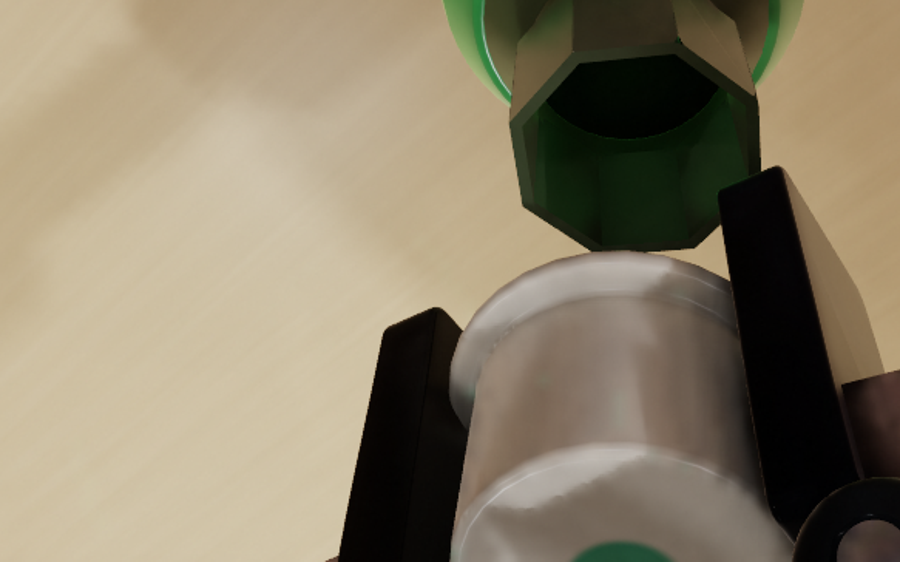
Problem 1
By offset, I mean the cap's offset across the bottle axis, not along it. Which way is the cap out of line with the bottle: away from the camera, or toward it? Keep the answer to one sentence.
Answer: It is out of line away from the camera.
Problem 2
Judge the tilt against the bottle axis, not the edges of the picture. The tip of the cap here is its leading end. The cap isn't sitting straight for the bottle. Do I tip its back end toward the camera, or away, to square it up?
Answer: Away
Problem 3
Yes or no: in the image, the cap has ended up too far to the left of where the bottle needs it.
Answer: Yes
